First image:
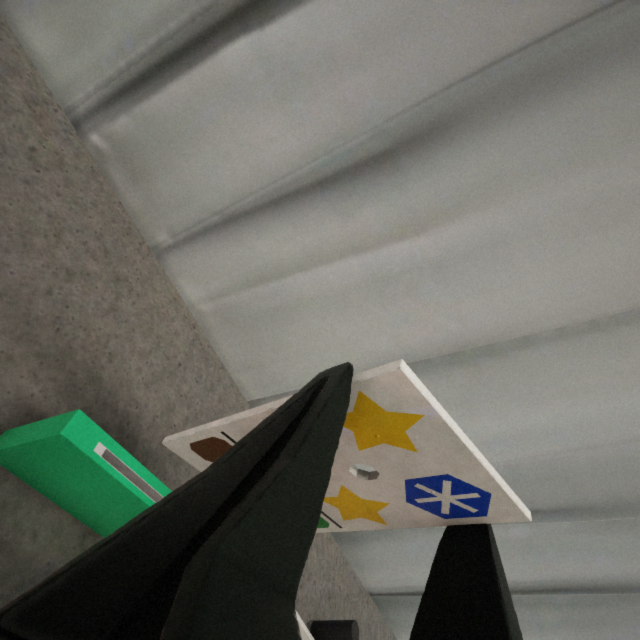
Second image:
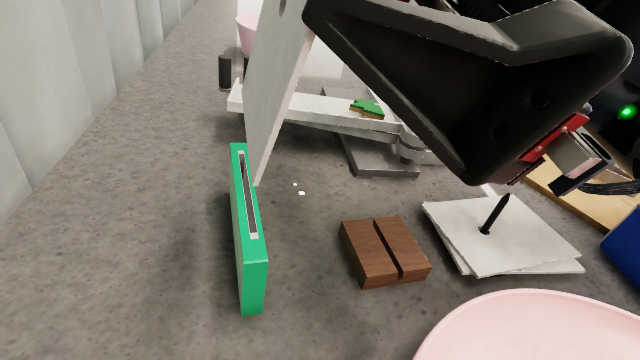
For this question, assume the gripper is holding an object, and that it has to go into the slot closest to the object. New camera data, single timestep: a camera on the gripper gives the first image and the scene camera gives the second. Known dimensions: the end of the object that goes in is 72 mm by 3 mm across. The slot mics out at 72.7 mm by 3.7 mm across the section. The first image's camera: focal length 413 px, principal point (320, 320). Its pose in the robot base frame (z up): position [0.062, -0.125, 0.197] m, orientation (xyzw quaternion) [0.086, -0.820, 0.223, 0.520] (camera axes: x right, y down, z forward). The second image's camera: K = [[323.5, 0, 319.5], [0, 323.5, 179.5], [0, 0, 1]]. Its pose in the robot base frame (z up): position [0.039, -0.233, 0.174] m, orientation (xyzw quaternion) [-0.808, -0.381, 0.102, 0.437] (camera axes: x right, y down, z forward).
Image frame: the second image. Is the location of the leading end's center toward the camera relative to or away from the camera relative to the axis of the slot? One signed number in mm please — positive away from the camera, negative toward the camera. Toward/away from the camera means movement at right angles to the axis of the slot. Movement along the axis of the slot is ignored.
0
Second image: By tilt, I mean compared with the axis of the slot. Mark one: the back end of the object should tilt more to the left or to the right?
left
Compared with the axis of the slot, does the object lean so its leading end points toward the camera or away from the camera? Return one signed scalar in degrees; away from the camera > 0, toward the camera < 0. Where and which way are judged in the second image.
12
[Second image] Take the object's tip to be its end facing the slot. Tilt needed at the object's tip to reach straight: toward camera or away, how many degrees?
Toward, 12°
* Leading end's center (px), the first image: (230, 489)
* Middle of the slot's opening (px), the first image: (161, 501)
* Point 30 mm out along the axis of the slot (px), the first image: (215, 492)
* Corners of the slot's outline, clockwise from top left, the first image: (106, 448), (209, 537), (206, 545), (101, 456)
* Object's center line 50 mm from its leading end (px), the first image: (322, 474)
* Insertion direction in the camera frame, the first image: [-0.89, 0.28, 0.36]
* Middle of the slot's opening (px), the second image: (246, 187)
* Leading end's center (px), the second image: (248, 133)
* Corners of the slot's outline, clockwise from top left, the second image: (238, 154), (244, 154), (257, 232), (249, 233)
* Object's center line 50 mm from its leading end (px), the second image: (273, 47)
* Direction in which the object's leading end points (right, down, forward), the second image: [-0.37, 0.63, 0.69]
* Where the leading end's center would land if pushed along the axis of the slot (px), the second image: (246, 187)
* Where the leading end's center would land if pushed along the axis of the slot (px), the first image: (161, 500)
